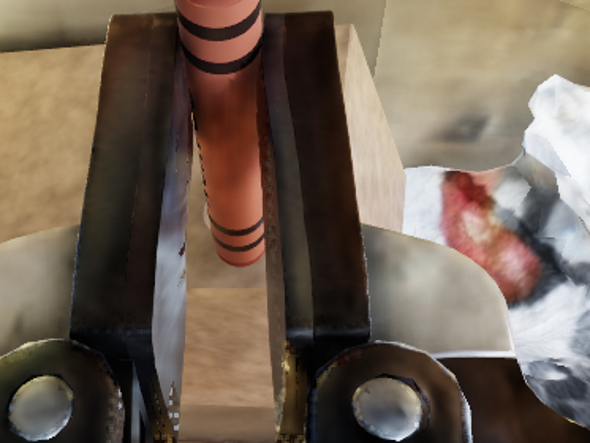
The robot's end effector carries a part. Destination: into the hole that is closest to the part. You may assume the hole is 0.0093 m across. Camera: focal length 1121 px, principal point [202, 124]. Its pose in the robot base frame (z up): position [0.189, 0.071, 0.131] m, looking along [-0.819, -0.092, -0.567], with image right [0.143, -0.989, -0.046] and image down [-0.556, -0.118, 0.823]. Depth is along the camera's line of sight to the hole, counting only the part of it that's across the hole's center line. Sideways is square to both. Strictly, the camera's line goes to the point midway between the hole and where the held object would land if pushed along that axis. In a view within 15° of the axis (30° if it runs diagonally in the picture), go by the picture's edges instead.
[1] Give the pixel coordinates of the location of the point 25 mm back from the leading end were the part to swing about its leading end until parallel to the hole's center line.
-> [183, 153]
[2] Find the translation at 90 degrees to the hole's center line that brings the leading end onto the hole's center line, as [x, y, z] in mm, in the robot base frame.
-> [-1.2, 2.3, -8.3]
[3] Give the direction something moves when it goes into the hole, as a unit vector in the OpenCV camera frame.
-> [0.32, 0.55, 0.77]
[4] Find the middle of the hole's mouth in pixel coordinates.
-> [232, 208]
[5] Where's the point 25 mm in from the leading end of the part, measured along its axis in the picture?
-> [234, 178]
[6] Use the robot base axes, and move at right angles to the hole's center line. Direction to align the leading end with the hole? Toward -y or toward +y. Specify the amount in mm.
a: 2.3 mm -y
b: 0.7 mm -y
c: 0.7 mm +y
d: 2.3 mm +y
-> d
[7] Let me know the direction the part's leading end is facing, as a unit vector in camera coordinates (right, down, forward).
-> [0.06, 0.43, 0.90]
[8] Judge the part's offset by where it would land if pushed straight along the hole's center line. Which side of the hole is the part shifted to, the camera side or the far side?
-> The camera side, 8.5 mm.
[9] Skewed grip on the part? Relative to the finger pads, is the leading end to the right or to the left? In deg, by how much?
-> 0°
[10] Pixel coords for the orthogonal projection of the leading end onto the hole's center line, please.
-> [225, 197]
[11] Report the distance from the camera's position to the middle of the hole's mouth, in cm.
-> 17.3 cm
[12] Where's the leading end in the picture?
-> [240, 243]
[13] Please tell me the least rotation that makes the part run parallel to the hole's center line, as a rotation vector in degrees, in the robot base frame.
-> [-4, 8, 15]
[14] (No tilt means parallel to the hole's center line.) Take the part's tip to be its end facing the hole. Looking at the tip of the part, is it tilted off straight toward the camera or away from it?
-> Away
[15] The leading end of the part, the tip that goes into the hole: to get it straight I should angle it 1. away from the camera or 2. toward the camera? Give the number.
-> 2
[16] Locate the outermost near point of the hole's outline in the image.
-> [245, 230]
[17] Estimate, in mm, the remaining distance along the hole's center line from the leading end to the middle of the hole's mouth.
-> 3.5 mm
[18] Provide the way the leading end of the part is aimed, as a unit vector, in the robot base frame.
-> [-0.97, -0.19, -0.16]
